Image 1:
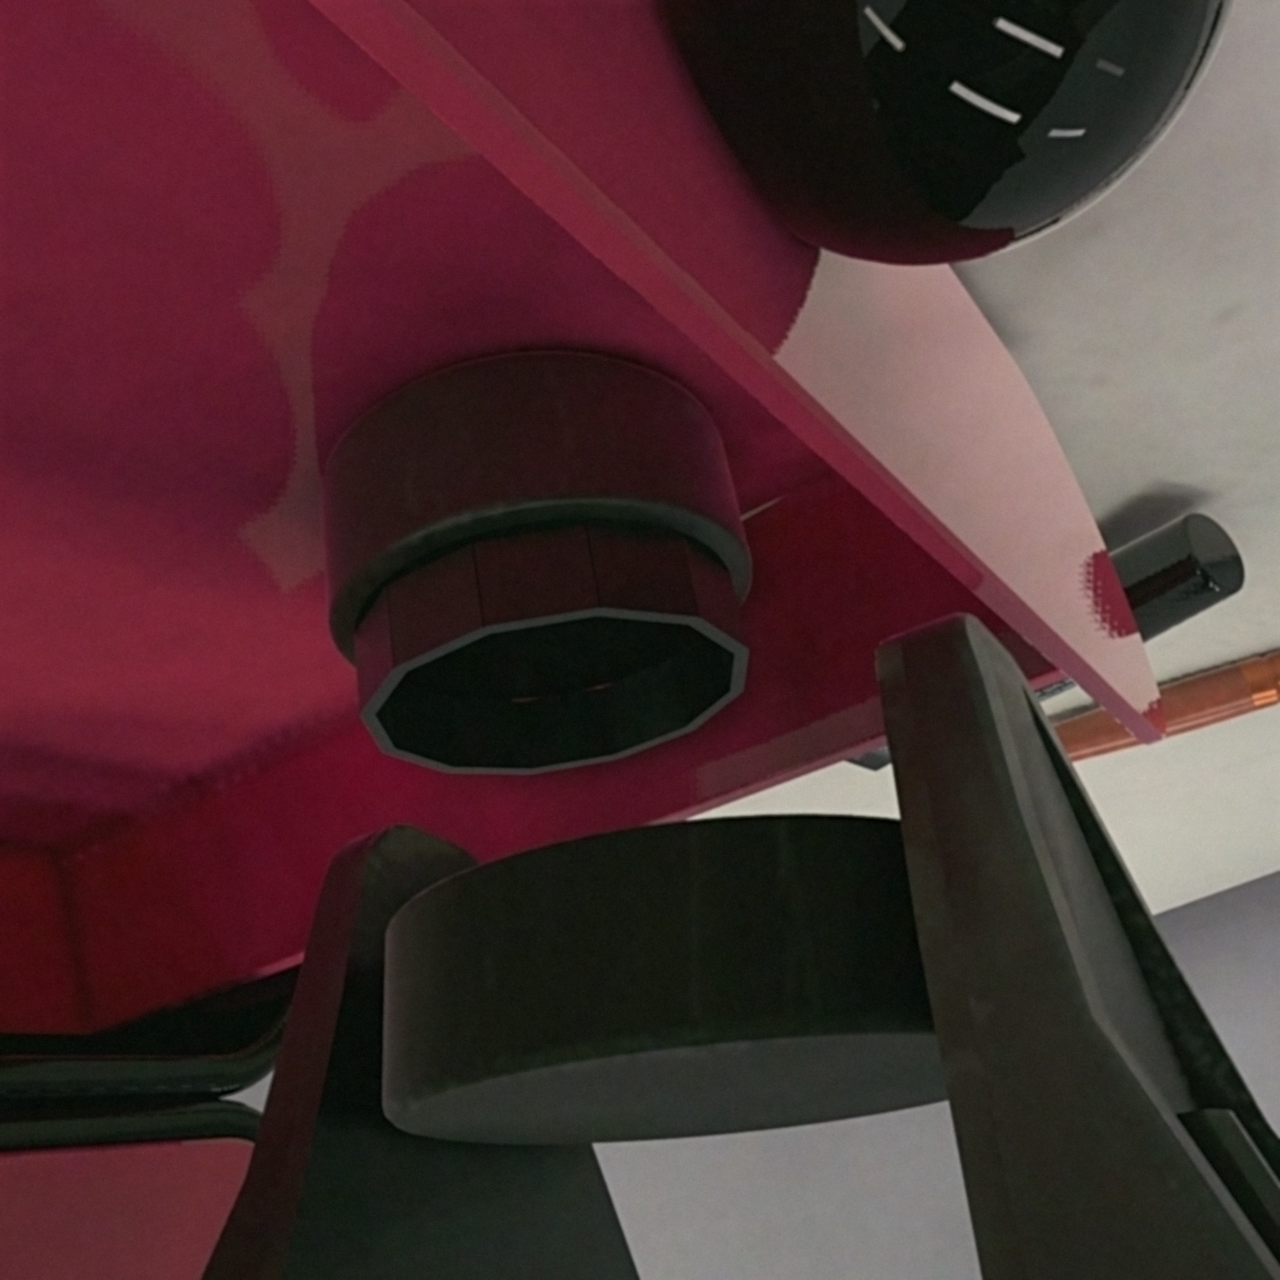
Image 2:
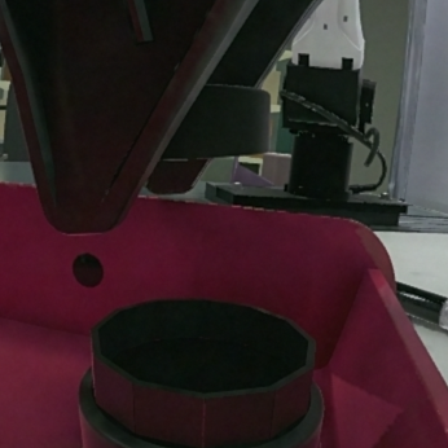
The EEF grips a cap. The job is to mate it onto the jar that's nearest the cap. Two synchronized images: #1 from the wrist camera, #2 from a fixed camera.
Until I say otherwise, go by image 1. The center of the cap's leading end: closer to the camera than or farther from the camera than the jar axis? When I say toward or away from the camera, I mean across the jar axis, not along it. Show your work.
Image 1: leading end at [702, 919], jar at [560, 702]
Image 2: leading end at [160, 153], jar at [203, 336]
Let g be the gap along the axis, d the offset away from image 1's camera, and s the offset to the right in image 1
s ≈ 9.1 mm
In image 1 it looks 18.1 mm out along the axis: 0.92 g + 0.39 d - 0.02 s = 18.1
In image 2 it looks -12.5 mm across the axis (right is positive): 0.74 d + 0.68 s = -12.5
Solving: g = 30.6 mm, d = -25.3 mm
So: Closer

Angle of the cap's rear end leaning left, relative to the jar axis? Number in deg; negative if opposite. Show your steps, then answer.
Leading end at [702, 919]
10 mm back along its center line: [716, 1054]
If it were straight, that would be at [728, 1054]
The difference has a component of 12.2 px left
At about 13.7 px/mm, that's 12.2 / 13.7 = 0.9 mm
Its rear end leans asin(0.9 / 10) = 5° that way, so its leading end points right
So: 5

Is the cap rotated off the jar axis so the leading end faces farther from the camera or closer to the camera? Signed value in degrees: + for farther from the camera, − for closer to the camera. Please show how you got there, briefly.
If it were straight, the cap would be seen about 78° from end-on
It's seen about 75° from end-on
Its rear end leans 78 - 75 = 3° closer to the camera, so its leading end points farther from the camera
So: 3
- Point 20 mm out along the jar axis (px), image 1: [589, 885]
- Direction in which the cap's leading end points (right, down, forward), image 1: [-0.08, -0.87, 0.48]
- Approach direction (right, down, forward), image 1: [-0.17, -0.89, 0.43]
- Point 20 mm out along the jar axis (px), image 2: [211, 228]
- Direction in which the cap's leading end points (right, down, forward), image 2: [-0.02, 0.97, 0.24]
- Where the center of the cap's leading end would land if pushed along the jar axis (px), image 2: [152, 289]
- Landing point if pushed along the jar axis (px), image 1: [634, 574]

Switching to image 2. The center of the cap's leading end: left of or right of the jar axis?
Left

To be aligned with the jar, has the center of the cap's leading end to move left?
No
